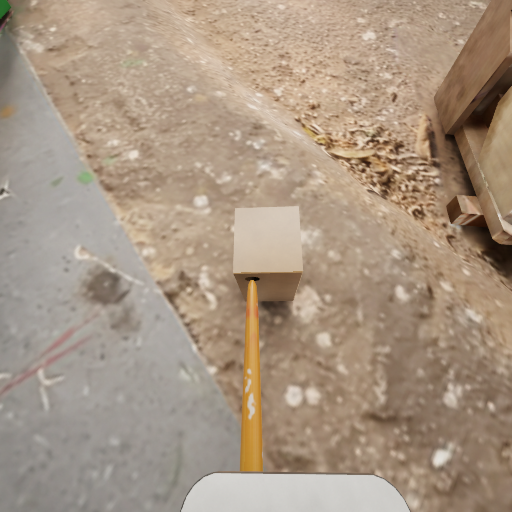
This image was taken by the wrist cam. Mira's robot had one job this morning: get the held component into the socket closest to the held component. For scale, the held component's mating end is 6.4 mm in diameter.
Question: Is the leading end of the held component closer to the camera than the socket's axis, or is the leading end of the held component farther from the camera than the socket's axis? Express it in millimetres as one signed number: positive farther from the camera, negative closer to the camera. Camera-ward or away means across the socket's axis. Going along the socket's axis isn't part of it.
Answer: -8

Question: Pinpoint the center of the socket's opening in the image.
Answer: (252, 279)

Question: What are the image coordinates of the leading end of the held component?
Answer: (252, 280)

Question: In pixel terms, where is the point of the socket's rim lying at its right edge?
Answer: (259, 279)

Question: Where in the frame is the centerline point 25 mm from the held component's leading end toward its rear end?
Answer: (252, 327)

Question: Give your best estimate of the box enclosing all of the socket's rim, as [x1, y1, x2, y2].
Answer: [244, 276, 259, 281]

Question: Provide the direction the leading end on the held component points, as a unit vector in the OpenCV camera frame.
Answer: [0.00, -0.93, 0.37]

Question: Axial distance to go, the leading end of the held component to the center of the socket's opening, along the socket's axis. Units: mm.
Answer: 3 mm

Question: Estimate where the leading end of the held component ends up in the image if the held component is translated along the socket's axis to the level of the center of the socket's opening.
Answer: (252, 274)
